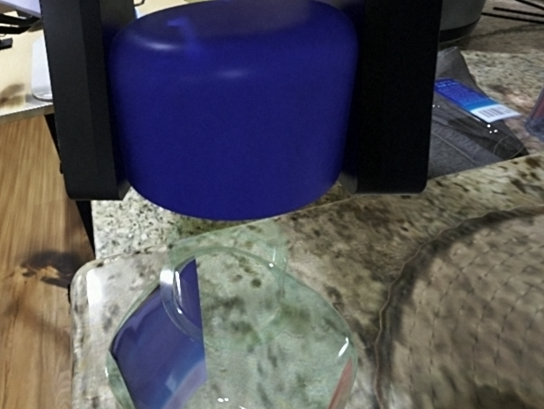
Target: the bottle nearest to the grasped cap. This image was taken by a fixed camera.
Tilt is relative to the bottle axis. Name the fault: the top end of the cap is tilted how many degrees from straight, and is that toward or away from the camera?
6 degrees away from the camera
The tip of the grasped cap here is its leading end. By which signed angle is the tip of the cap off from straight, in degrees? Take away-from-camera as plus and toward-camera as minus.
-6°
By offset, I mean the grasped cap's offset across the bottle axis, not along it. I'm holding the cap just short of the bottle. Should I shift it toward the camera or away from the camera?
I should shift it away from the camera.
